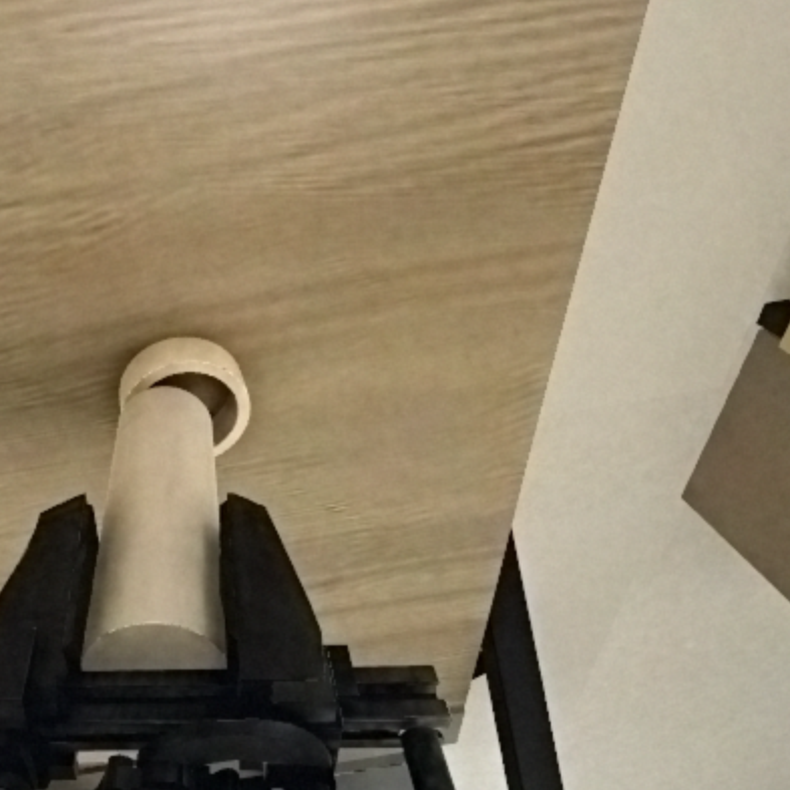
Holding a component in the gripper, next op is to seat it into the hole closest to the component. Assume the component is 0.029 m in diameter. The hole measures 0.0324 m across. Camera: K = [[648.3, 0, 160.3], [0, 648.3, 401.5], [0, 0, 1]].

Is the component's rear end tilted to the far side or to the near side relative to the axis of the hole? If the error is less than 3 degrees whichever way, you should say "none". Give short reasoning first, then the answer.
If it were straight, the component would be seen about 39° from end-on
It's seen about 32° from end-on
Its rear end leans 39 - 32 = 7° to the near side, so its leading end points to the far side
=> Near side
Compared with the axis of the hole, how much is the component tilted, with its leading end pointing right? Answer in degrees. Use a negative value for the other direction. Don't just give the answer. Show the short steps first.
Leading end at (165, 427)
50 mm back along its center line: (160, 535)
If it were straight, that would be at (183, 551)
The difference has a component of 19.5 px left
At about 4.06 px/mm, that's 19.5 / 4.06 = 4.8 mm
Its rear end leans asin(4.8 / 50) = 6° that way, so its leading end points right
=> 6
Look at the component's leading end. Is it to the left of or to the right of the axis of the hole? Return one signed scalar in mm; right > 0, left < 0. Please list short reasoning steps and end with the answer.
Leading end at (165, 427), hole at (186, 416)
Gap along the axis ≈ 3.0 mm
Pushed straight in, it lands at (164, 421)
Its miss has a component of 22.5 px left
Scale that way ≈ 3.19 px/mm
Offset = 22.5 / 3.19 = 7.1 mm
=> -7.1
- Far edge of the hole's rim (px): (192, 455)
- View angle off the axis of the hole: 38 degrees
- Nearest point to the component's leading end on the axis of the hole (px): (187, 422)
